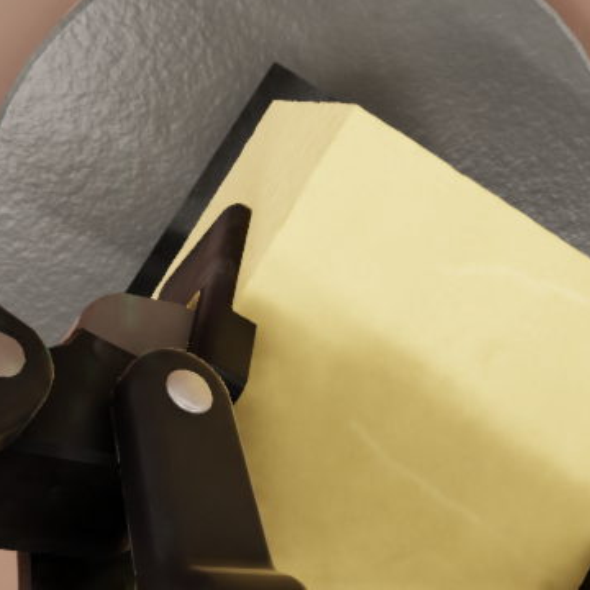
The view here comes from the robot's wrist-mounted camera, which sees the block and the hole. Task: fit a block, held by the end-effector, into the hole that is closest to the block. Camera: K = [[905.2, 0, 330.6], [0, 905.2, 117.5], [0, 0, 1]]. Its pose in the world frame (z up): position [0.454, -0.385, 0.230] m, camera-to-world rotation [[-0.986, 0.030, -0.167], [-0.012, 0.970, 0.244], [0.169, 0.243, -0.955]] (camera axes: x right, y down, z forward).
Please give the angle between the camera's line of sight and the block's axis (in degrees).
19.2
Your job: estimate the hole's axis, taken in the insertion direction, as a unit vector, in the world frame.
[0.00, 0.00, -1.00]
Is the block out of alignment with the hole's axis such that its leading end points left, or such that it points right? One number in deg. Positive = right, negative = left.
-8.0
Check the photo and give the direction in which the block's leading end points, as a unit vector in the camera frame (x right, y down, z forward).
[-0.24, -0.02, 0.97]
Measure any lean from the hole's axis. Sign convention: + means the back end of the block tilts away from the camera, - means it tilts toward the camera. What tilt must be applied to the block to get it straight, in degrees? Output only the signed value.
+10.4
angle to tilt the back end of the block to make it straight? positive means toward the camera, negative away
-10.4°
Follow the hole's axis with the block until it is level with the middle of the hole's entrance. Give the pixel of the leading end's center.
(303, 255)
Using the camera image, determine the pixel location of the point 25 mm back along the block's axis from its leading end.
(362, 354)
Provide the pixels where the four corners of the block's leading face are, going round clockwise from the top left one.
(273, 98), (530, 263), (378, 529), (98, 380)
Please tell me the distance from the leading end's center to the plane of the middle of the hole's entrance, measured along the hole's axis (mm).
31.1
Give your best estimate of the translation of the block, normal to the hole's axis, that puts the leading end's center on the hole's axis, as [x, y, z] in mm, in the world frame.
[-3.4, -0.5, 0.0]
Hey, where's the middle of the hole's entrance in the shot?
(319, 252)
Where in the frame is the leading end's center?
(326, 318)
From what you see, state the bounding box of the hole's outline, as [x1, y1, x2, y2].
[119, 61, 508, 421]
